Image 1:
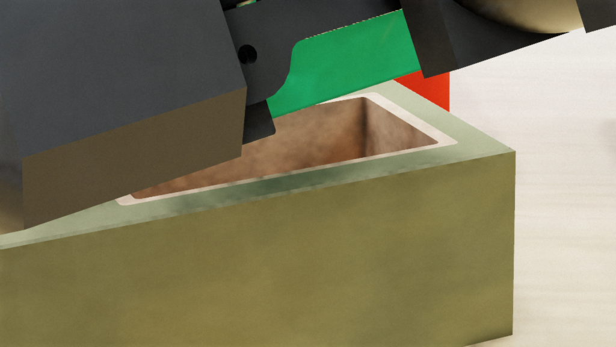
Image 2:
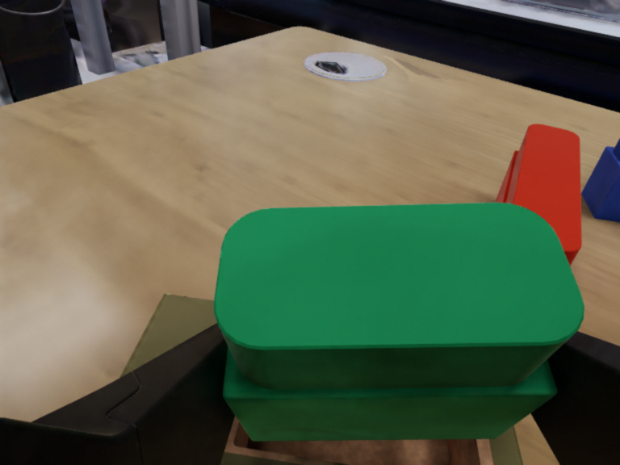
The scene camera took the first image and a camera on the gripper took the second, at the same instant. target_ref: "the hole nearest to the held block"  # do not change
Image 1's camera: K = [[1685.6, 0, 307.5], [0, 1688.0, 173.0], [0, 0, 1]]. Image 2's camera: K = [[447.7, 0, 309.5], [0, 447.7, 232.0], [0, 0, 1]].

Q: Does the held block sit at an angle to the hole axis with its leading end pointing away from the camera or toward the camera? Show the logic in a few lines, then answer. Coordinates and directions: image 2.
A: Leading end at [368, 378]
50 mm back along its center line: [387, 291]
If it were straight, that would be at [403, 239]
The difference has a component of 46.3 px toward the camera
At about 3.35 px/mm, that's 46.3 / 3.35 = 13.8 mm
Its top leans asin(13.8 / 50) = 16° that way, so its leading end points away from the camera
Answer: Away
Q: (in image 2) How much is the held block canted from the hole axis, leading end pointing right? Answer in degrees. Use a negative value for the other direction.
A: +1
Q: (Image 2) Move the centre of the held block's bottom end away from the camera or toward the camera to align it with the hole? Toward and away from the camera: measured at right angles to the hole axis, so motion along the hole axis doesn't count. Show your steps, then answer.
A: Image 2: leading end at [368, 378], hole at [359, 404]
Image 1: leading end at [262, 73], hole at [259, 144]
Let g be the gap along the axis, d the offset away from image 2's camera, and s the offset to the right in image 2
s ≈ 0.9 mm
In image 2 it looks 7.1 mm out along the axis: 0.52 g + 0.85 d = 7.1
In image 1 it looks 14.8 mm out along the axis: 0.94 g + 0.33 d + 0.07 s = 14.8
Solving: g = 16.2 mm, d = -1.6 mm
Answer: Away
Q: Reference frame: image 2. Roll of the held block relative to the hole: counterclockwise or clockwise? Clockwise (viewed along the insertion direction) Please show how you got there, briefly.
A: Across its leading end, its midline runs from [254, 380] to [484, 377]
Matched to the hole, that would run from [256, 365] to [486, 392]
So it's rolled about 8° counterclockwise
Answer: Counterclockwise
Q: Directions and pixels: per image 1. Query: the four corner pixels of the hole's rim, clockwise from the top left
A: [80, 144], [364, 96], [440, 143], [135, 199]
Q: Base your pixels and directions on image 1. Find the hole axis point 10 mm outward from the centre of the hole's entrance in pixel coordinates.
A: [257, 99]
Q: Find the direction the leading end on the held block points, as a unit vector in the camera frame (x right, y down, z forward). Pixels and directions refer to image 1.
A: [-0.03, 0.80, 0.59]
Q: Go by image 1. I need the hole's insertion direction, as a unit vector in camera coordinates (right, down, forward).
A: [0.03, 0.93, 0.35]
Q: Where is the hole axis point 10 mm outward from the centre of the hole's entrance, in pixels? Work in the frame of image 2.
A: [363, 385]
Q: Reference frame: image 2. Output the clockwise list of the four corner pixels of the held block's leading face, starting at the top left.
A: [258, 327], [471, 324], [498, 439], [250, 441]
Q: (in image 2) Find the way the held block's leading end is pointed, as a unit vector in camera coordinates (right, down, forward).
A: [0.04, 0.59, 0.81]
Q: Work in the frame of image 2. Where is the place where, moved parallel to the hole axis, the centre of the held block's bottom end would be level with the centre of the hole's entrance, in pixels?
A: [360, 409]
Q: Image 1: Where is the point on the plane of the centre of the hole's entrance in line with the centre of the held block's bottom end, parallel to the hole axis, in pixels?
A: [265, 146]
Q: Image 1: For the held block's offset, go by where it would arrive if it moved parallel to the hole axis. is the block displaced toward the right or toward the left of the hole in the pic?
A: toward the right
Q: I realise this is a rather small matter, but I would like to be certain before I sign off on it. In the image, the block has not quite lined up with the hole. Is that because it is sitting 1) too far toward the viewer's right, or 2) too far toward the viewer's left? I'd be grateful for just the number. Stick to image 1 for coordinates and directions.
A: 1
